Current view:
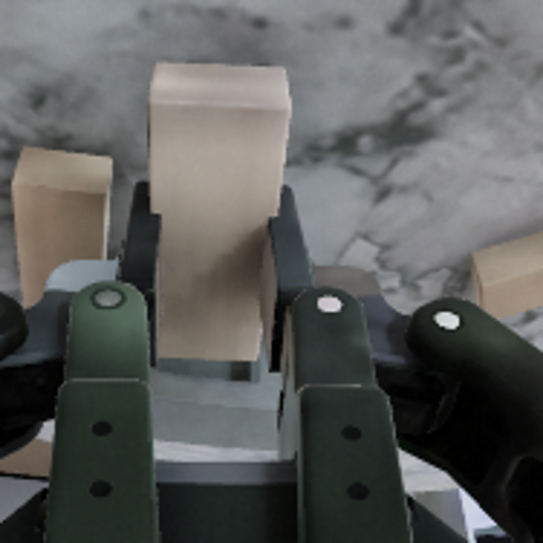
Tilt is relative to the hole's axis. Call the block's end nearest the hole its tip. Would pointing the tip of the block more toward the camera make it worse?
Yes
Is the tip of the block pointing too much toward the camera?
Yes
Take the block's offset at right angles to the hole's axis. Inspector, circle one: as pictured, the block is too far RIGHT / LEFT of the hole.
Left
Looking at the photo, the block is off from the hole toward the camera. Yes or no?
Yes
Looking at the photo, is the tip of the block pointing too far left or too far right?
It's pointing too far right.
